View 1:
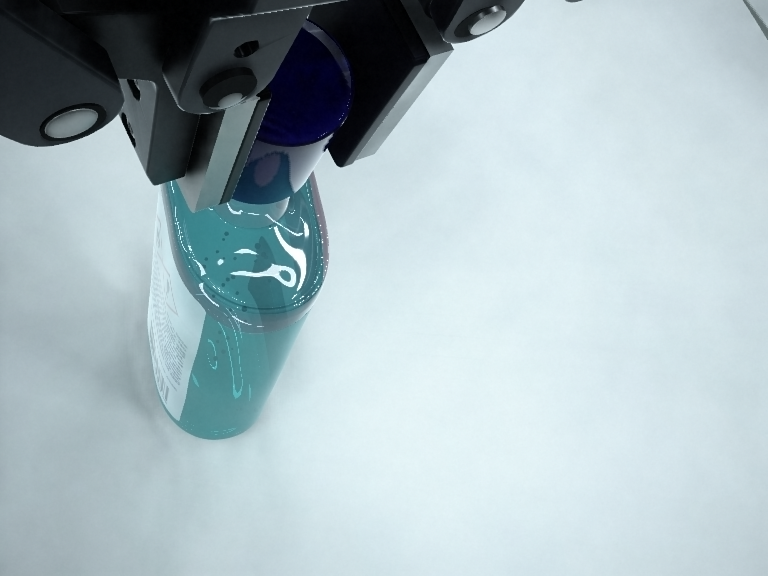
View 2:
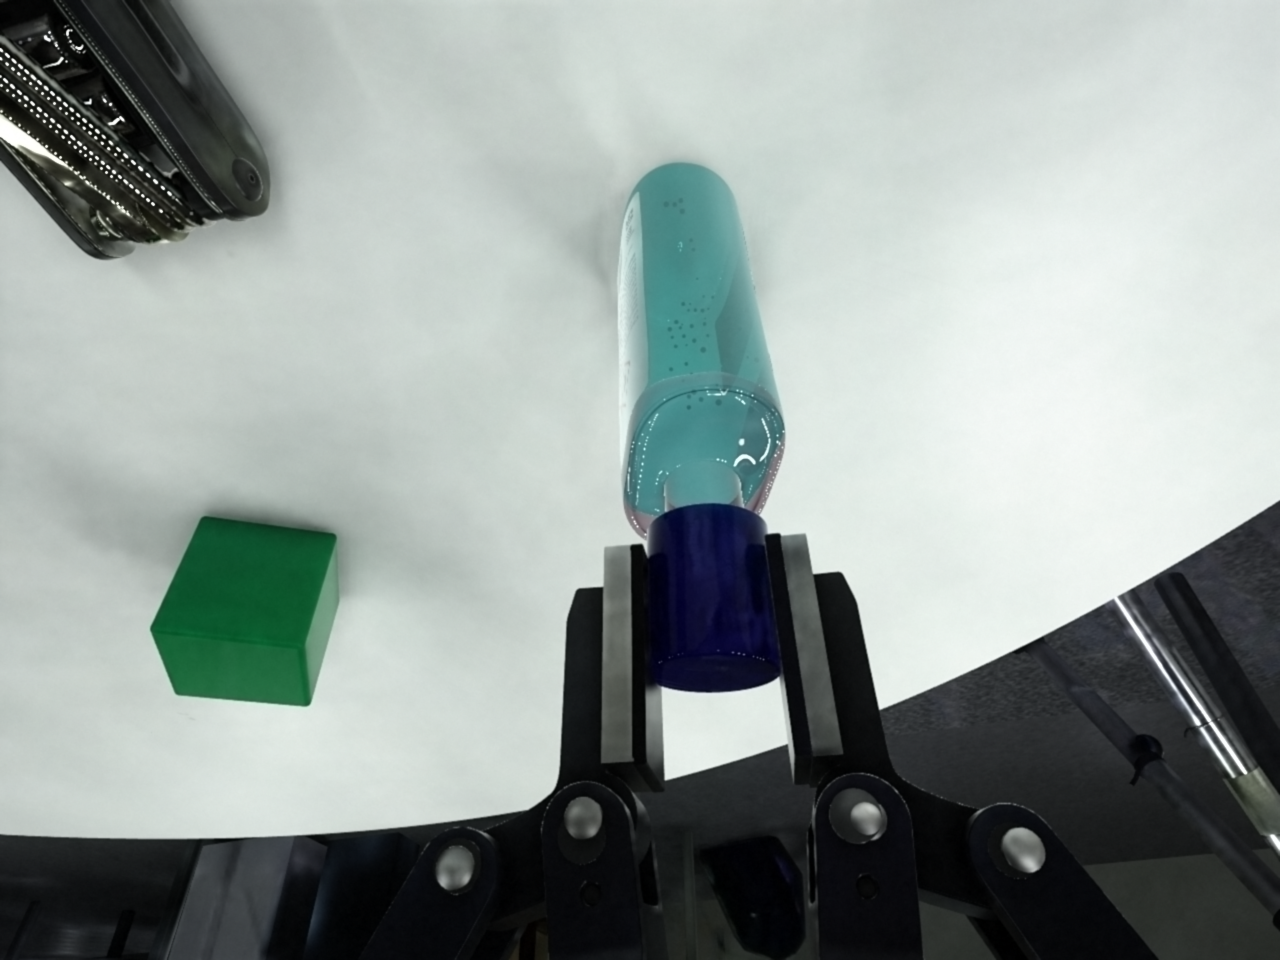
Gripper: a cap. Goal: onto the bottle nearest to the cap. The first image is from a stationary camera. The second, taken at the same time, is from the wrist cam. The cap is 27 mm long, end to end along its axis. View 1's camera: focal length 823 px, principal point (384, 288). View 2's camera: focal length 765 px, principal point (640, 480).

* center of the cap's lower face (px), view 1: (254, 147)
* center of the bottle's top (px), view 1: (249, 195)
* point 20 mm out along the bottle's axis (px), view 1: (264, 133)
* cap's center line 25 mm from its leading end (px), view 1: (280, 80)
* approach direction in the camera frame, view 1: [-0.27, 0.44, 0.86]
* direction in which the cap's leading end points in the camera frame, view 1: [-0.31, 0.26, 0.92]
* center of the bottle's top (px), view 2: (701, 488)
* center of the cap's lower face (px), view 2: (707, 531)
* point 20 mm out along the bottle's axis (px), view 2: (710, 572)
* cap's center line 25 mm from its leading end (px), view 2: (712, 664)
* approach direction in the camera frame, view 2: [-0.02, -0.75, 0.67]
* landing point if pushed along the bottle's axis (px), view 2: (701, 480)
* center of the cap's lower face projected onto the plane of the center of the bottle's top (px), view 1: (245, 185)

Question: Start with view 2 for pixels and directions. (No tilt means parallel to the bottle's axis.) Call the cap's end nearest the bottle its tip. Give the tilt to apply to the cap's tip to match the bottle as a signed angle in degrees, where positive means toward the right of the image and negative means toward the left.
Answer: -3°

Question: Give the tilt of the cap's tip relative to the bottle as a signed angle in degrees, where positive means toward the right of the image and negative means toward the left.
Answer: +3°

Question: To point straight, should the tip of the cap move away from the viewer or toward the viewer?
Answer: away

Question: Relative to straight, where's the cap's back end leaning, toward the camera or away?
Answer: It's leaning away from the camera.

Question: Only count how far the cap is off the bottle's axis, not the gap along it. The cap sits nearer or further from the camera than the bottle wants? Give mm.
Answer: Nearer, 2.3 mm.

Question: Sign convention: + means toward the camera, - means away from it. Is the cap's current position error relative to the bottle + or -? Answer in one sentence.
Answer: The error is +.

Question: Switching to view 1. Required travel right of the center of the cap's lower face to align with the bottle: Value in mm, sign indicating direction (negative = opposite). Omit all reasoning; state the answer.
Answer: 1.2
